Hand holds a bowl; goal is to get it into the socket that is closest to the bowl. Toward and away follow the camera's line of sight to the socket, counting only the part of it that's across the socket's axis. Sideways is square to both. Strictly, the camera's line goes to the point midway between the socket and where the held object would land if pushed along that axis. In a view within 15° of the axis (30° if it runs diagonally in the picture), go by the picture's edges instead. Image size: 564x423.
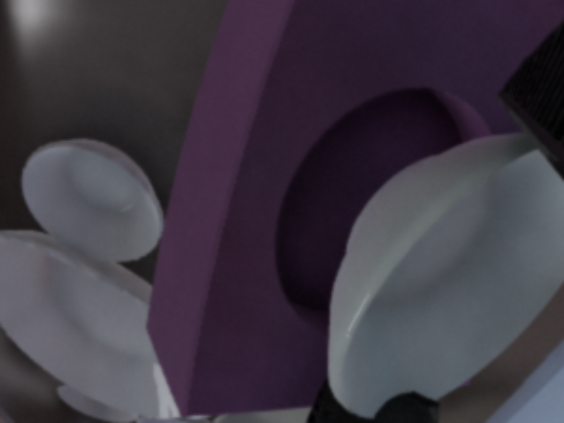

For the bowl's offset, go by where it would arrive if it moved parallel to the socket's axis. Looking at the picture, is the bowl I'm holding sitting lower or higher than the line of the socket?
higher

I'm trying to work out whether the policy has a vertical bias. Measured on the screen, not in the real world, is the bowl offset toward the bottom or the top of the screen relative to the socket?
Top

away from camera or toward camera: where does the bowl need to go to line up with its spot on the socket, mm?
away from camera, 2.7 mm

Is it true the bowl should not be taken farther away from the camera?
No

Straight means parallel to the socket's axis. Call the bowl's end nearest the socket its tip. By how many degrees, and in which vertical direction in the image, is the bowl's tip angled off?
9° up

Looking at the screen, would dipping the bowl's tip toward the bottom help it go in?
Yes

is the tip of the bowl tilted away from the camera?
no

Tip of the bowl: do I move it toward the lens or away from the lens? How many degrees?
Away from the lens, 12°
